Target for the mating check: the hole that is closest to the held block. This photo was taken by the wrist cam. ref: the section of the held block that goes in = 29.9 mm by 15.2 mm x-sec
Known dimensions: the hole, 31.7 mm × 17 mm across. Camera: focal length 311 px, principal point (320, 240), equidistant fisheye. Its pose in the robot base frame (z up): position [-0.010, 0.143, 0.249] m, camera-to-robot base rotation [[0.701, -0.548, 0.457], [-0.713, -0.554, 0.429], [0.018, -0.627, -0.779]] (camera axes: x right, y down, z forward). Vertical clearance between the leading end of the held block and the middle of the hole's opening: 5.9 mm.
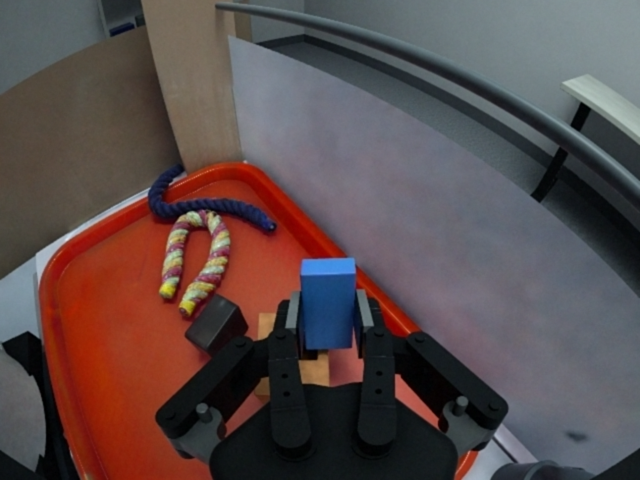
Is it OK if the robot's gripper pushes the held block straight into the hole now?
Not yet. Tilt the held block's top 3° to the right and 22° nearer to the camera, pivoting on its leading end. Move the held block 23.2 mm to the left and 2.6 mm nearer to the camera. Then push it straight in.

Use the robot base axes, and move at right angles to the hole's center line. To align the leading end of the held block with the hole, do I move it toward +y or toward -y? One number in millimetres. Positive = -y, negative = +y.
-14.2

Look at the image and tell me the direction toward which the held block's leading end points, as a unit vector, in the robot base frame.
[-0.23, -0.30, -0.93]

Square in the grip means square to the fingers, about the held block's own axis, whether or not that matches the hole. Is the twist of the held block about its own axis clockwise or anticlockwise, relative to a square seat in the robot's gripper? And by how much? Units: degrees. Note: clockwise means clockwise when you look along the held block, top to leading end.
0°

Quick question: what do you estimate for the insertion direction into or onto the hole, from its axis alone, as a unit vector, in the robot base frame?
[0.00, 0.00, -1.00]

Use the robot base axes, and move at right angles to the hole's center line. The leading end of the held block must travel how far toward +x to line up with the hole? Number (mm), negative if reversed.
-18.5

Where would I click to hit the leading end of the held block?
(329, 341)

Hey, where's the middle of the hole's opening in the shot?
(294, 348)

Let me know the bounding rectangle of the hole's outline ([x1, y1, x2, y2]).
[270, 336, 318, 360]

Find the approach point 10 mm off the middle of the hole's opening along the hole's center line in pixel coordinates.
(293, 343)

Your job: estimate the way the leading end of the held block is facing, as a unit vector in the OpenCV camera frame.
[0.04, 0.87, 0.49]

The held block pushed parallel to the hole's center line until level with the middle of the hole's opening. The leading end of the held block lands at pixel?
(328, 344)

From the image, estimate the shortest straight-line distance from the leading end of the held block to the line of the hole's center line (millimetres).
23.3
